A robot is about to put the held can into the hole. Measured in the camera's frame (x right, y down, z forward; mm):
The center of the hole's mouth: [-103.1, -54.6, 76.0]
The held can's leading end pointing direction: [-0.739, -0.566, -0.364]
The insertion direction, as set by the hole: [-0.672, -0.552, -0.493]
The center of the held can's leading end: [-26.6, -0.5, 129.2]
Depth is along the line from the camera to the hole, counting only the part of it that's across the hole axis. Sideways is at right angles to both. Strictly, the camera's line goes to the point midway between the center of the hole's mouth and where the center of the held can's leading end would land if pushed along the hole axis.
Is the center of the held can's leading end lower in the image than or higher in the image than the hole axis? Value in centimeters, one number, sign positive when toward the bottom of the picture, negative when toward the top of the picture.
-0.7
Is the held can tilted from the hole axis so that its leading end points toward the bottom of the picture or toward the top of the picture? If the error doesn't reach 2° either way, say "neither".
neither
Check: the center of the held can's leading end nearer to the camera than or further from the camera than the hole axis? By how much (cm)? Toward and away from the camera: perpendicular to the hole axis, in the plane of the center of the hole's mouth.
Nearer, 0.1 cm
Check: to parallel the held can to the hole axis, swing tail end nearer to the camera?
No
